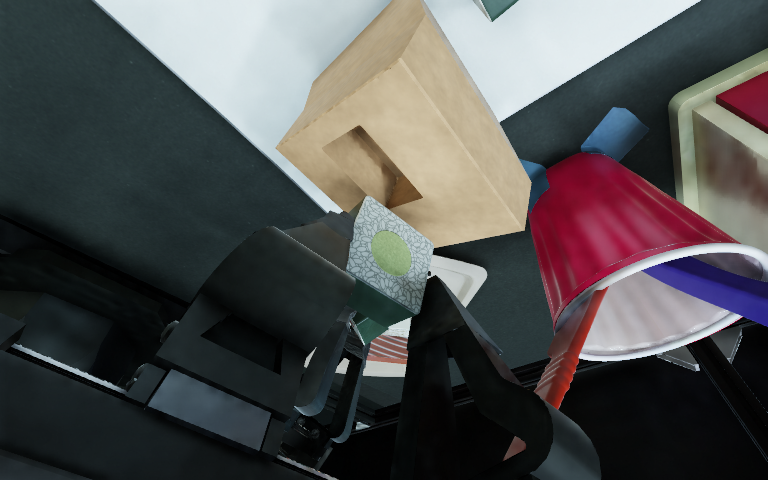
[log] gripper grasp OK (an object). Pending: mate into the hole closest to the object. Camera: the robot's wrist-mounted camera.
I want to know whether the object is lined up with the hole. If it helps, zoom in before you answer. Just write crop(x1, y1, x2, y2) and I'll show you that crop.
crop(270, 80, 570, 380)
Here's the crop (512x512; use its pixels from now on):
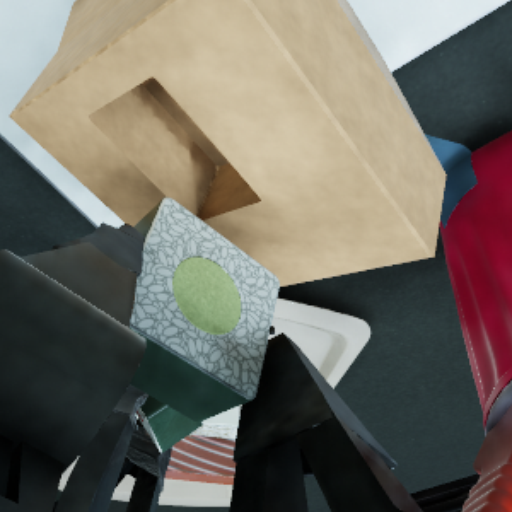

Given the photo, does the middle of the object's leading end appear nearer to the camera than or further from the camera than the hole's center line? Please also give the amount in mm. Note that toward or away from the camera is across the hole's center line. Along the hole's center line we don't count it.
further, 14 mm

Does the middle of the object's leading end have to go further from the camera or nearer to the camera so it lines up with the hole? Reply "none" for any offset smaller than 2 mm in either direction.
nearer

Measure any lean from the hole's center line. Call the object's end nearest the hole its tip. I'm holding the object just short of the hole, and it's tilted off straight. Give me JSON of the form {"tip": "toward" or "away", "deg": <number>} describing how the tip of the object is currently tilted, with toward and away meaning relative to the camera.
{"tip": "away", "deg": 8}

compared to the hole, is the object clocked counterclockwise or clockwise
counterclockwise
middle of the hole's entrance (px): (175, 159)
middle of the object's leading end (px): (202, 255)
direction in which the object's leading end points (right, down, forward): [0.27, -0.72, 0.64]
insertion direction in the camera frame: [0.32, -0.79, 0.53]
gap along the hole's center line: 13 mm
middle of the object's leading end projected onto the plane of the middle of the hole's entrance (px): (218, 217)
